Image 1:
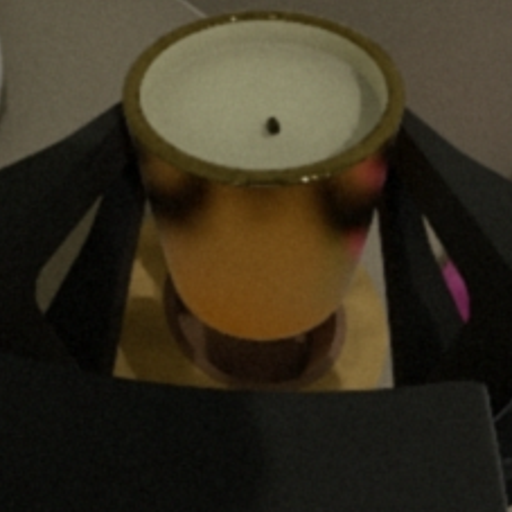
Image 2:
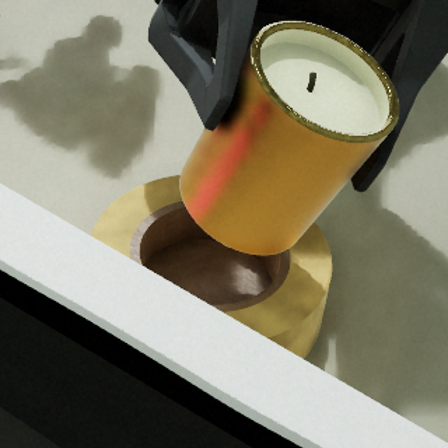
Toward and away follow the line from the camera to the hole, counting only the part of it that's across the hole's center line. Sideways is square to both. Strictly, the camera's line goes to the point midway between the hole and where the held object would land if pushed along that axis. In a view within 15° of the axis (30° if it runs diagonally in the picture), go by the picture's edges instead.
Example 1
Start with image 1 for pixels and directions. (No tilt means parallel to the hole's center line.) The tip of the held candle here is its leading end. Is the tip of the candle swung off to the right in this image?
Yes.

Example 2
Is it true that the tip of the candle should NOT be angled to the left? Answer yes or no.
no

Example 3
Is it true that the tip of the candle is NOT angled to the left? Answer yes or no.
yes

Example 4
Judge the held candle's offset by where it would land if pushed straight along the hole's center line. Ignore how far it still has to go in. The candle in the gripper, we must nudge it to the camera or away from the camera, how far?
Away from the camera, 4.4 mm.

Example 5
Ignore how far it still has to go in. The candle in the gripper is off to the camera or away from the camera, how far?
To the camera, 4.4 mm.

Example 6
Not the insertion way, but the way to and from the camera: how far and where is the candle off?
4.4 mm too close to the camera

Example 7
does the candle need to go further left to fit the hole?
no
